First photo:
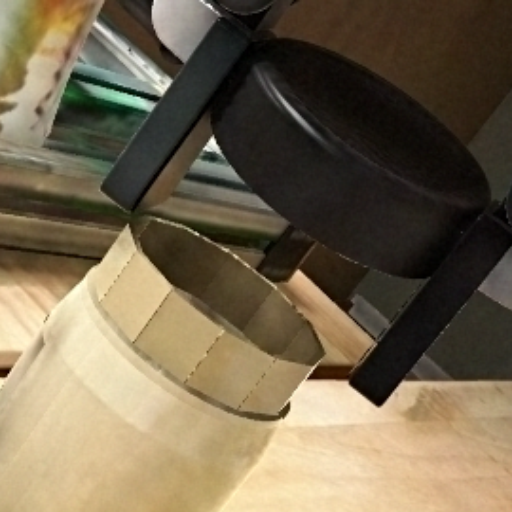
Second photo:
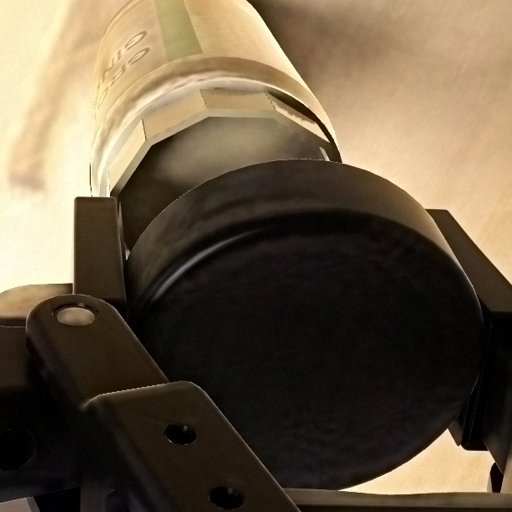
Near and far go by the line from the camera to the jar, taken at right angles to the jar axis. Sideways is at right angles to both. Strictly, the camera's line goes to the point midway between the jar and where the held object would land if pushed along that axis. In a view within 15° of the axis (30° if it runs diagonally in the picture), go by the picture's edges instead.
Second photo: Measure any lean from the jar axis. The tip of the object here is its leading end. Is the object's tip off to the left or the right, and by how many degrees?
The right, 3°

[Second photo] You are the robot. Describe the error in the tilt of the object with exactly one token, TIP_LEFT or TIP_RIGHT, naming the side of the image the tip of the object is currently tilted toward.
TIP_RIGHT

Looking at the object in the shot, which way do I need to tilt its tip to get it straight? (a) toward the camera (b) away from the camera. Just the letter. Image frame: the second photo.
b

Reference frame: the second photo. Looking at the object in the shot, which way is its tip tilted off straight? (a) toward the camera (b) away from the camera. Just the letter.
a

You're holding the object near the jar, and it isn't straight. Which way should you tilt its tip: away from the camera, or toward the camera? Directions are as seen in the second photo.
away

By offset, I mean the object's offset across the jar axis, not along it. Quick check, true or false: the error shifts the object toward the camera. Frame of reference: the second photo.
False

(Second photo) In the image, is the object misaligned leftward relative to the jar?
No

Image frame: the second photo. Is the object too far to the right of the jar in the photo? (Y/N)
Y
